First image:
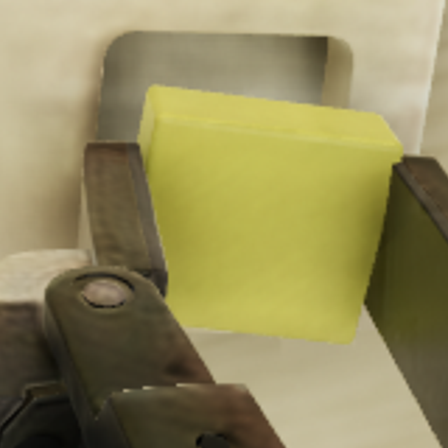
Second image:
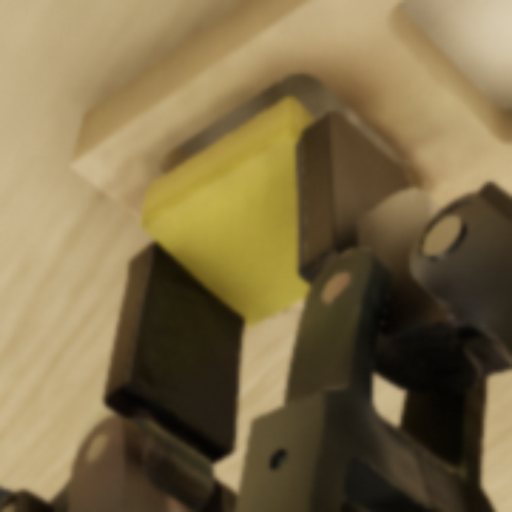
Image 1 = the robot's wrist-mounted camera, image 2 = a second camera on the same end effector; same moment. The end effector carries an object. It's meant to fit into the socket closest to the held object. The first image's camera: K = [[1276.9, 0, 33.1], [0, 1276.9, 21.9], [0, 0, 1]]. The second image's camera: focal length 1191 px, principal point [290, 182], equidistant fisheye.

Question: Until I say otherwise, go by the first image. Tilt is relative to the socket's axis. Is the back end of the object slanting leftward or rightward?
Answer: It slants leftward.
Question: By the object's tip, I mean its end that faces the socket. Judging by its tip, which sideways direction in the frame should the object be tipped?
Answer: Left
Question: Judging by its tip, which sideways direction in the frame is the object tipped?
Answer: Right
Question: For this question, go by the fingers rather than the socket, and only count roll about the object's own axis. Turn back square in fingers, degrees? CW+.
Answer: -6°
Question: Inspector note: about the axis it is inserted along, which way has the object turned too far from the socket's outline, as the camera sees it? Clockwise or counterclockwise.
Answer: clockwise
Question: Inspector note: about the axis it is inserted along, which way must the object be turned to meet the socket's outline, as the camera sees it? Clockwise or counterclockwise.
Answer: counterclockwise
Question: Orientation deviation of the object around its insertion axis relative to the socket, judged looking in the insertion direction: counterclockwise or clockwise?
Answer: clockwise
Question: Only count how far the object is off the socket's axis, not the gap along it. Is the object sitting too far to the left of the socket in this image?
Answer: No
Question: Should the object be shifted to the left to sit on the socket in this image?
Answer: Yes
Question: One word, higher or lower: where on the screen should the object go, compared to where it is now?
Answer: higher
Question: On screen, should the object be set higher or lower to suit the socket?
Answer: higher
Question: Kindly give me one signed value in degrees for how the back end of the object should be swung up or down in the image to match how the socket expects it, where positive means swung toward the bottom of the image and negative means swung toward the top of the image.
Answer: -3°
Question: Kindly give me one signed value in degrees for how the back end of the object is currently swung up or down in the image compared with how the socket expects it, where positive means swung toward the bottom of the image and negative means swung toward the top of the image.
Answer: +3°
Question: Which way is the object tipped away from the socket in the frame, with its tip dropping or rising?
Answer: rising
